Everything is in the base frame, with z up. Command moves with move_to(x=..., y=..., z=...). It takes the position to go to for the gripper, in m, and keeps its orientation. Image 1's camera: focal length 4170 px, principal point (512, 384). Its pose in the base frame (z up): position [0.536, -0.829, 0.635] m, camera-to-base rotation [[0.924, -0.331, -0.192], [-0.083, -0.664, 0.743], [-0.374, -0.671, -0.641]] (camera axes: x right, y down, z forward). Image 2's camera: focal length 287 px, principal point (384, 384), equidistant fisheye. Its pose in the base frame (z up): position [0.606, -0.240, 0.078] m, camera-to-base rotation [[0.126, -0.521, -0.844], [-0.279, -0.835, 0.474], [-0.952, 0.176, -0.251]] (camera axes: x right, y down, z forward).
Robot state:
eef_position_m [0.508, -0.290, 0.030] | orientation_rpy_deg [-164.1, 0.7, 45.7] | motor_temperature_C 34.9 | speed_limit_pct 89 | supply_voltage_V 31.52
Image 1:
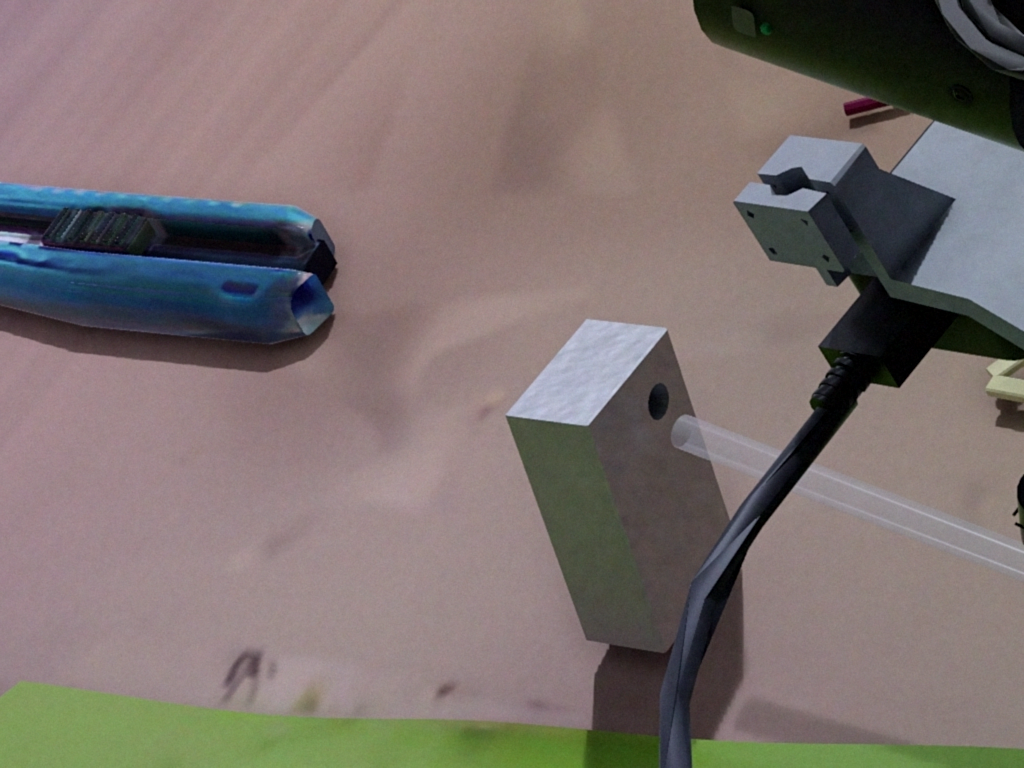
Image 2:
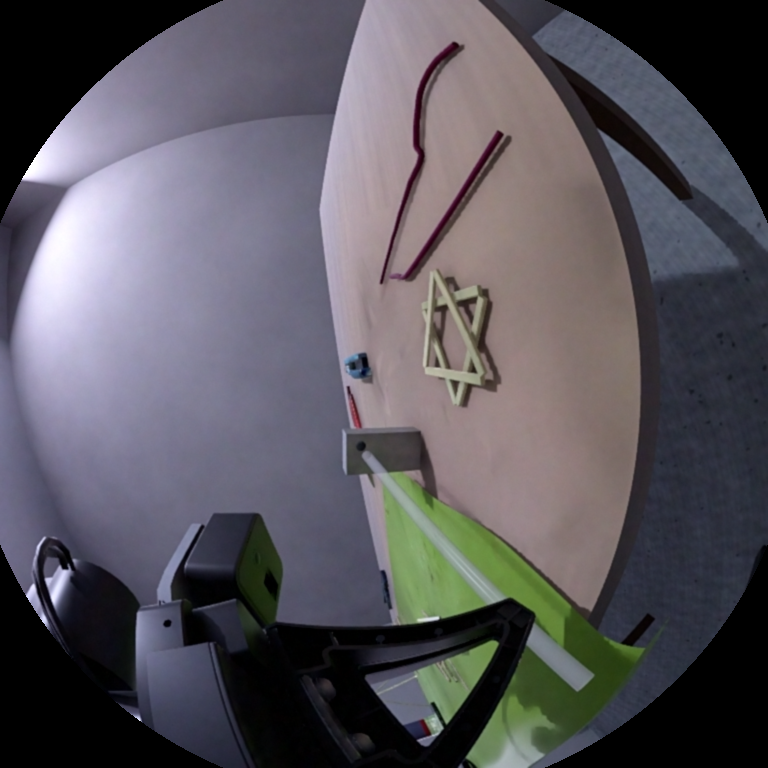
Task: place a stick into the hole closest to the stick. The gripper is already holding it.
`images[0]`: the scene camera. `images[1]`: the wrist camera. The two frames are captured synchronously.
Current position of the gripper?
[0.508, -0.290, 0.030]
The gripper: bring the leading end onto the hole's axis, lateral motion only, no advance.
move_to(x=0.511, y=-0.285, z=0.032)
